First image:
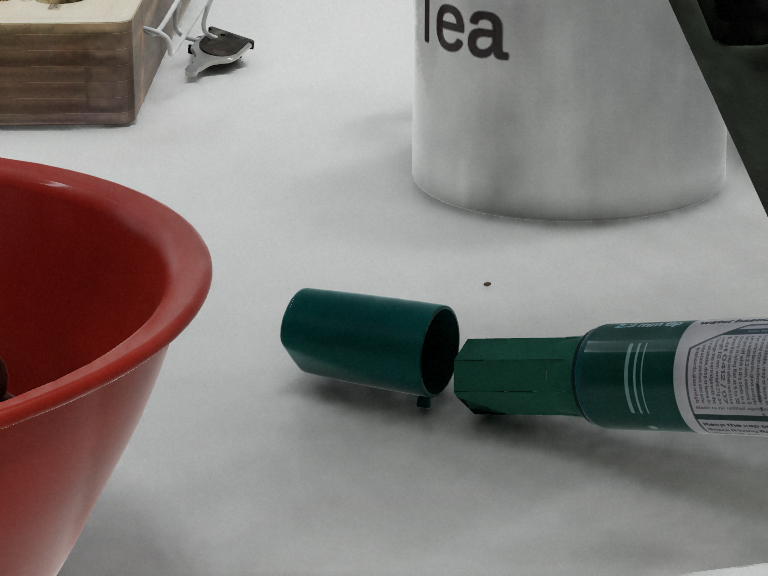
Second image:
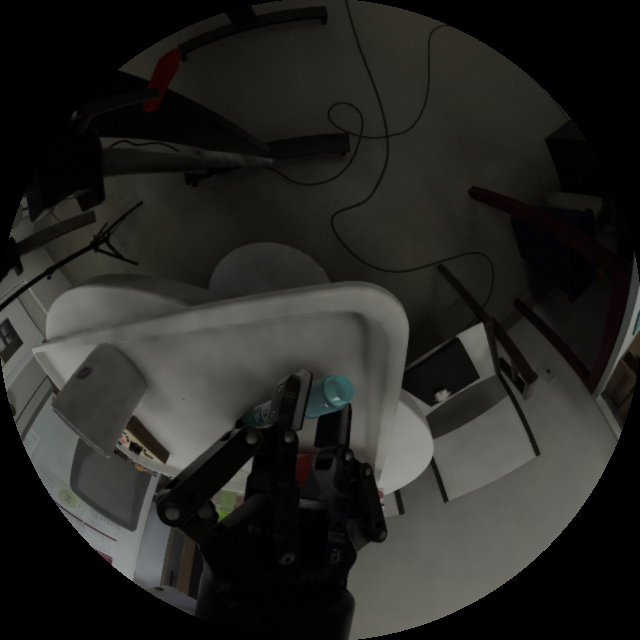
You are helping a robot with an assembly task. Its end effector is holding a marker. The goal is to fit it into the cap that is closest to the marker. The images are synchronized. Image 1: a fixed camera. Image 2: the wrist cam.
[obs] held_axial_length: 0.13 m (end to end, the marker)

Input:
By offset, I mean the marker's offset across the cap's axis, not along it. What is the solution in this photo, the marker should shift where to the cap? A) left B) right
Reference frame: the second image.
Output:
A
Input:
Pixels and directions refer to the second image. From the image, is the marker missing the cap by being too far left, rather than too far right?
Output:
No
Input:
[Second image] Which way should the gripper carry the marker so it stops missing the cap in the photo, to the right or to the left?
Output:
It should carry it to the left.
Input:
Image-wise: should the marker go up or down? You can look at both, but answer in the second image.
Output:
Down
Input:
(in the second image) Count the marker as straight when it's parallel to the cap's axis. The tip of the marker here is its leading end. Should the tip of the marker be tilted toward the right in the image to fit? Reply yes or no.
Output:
yes
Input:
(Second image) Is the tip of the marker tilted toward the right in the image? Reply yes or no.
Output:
no
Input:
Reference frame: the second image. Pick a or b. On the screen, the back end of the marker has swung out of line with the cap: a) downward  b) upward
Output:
a
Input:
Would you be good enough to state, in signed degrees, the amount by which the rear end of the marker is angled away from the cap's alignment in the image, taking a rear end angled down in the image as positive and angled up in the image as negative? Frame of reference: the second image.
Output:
+13°
